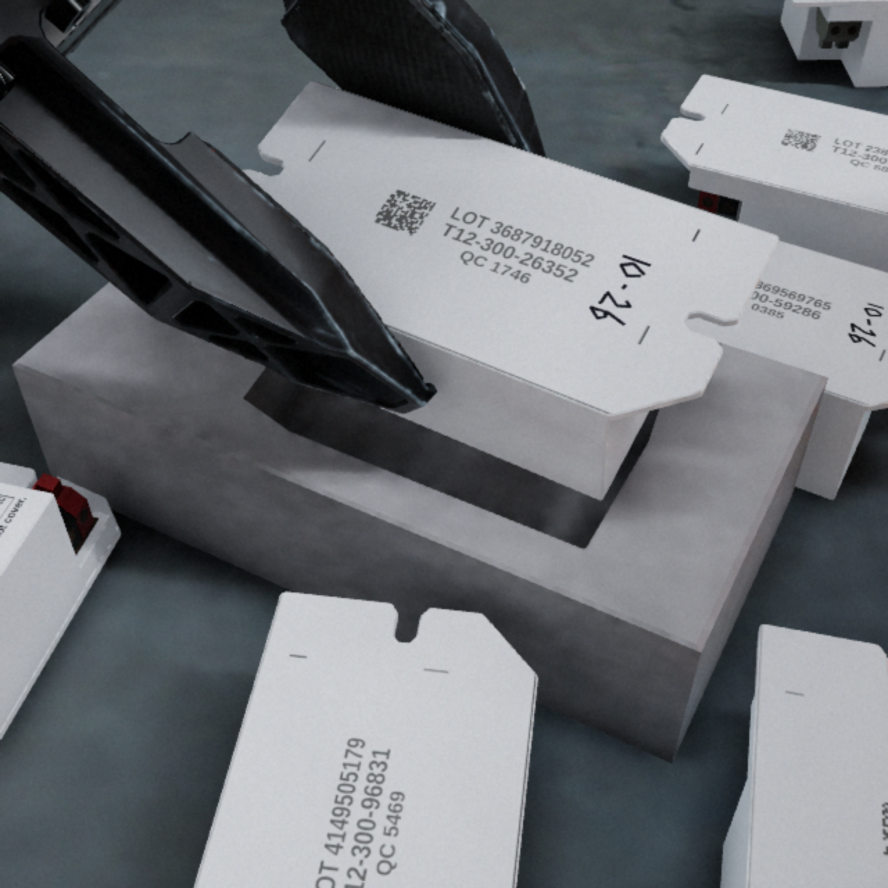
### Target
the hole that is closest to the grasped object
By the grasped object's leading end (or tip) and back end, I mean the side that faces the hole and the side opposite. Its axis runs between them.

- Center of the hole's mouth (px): (456, 389)
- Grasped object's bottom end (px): (481, 339)
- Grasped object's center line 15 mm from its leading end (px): (476, 284)
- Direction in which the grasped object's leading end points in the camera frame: [0.07, 0.51, 0.86]
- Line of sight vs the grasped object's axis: 36°
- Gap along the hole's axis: 6 mm
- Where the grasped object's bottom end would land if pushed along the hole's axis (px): (480, 366)
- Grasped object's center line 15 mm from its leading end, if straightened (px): (482, 269)
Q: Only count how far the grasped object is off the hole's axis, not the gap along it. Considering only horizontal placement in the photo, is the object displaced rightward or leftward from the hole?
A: It's displaced rightward.
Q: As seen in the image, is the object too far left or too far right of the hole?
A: Too far right
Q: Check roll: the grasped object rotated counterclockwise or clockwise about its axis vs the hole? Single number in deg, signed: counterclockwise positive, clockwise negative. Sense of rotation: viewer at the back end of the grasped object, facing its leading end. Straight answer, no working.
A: 0
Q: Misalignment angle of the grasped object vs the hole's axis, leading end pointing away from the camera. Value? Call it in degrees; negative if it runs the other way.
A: 13
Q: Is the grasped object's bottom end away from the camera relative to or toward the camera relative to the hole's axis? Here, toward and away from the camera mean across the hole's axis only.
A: Away
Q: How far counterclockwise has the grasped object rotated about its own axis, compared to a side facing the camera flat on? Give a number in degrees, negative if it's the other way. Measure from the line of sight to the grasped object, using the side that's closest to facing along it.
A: -31
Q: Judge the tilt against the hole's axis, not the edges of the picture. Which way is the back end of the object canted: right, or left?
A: It's canted left.
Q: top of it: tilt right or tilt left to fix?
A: right
